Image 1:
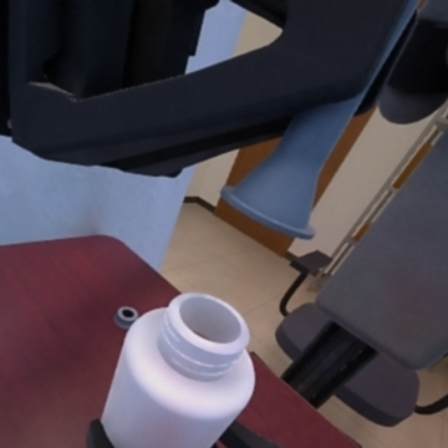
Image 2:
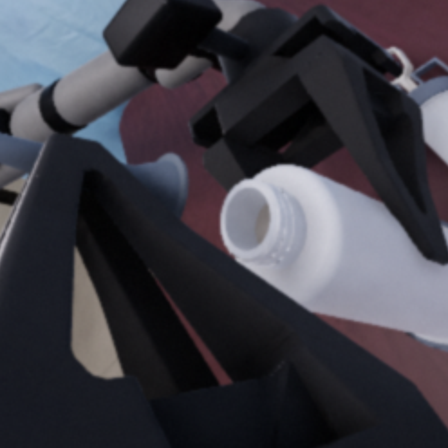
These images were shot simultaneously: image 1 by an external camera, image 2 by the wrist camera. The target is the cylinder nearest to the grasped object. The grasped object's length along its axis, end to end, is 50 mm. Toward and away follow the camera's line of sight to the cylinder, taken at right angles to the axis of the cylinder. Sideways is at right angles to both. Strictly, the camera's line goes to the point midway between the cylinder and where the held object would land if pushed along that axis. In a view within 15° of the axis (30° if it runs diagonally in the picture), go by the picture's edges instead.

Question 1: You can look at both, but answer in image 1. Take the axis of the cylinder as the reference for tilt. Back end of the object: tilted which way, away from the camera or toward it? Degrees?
Away from the camera, 2.8°

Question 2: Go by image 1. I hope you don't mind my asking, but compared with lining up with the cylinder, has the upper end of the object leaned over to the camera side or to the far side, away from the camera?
Far side

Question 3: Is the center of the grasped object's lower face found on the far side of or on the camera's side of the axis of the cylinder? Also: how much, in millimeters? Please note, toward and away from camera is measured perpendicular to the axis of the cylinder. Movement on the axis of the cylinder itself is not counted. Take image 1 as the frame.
0.6 mm to the far side
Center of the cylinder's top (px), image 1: (210, 318)
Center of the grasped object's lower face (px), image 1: (265, 213)
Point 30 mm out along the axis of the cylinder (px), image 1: (260, 222)
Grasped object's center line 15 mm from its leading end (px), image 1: (308, 141)
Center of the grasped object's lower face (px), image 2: (165, 193)
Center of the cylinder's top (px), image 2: (246, 217)
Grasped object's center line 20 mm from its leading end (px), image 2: (101, 176)
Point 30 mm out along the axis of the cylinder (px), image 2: (171, 193)
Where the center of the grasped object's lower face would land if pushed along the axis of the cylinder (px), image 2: (245, 219)
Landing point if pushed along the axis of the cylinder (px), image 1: (211, 317)
